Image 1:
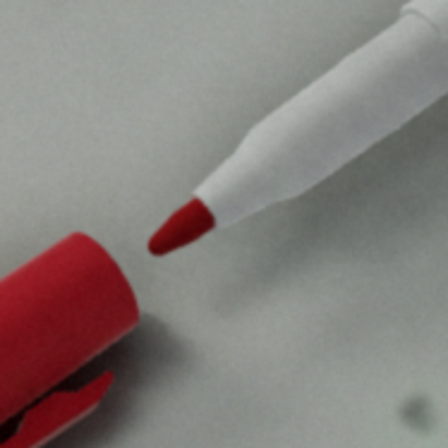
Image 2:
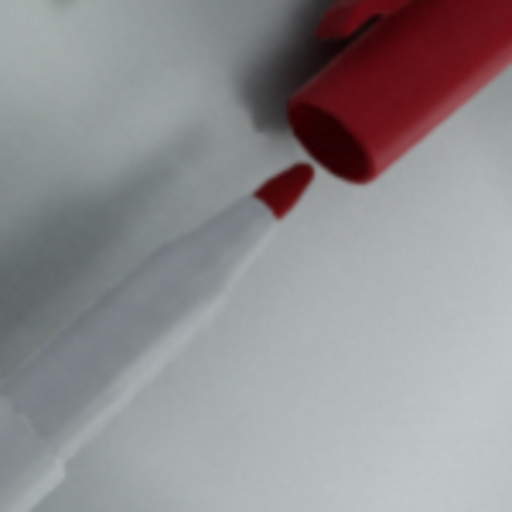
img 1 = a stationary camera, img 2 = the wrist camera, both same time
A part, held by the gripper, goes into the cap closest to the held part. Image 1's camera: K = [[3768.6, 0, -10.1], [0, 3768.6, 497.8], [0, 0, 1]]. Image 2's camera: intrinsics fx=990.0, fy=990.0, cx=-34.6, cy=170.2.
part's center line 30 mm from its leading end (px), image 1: (390, 79)
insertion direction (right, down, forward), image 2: [0.77, -0.62, 0.15]
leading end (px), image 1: (149, 251)
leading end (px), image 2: (310, 165)
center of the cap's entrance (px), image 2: (328, 142)
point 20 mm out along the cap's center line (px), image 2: (172, 275)
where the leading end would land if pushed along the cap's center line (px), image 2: (343, 137)
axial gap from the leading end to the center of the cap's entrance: 4 mm
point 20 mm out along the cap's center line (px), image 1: (266, 167)
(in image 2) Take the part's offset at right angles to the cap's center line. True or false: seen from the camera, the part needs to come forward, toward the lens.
False
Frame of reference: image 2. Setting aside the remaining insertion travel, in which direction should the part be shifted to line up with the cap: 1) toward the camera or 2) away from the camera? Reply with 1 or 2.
2
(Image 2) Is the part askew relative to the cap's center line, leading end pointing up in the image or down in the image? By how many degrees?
up, 2°
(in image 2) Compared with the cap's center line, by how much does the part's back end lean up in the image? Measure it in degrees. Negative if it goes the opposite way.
-2
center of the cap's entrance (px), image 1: (105, 278)
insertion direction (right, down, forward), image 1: [-0.79, 0.55, -0.27]
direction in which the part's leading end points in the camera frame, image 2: [0.75, -0.63, 0.19]
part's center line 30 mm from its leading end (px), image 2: (71, 386)
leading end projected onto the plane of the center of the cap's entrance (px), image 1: (115, 275)
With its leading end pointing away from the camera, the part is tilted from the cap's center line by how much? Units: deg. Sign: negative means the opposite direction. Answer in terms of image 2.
2
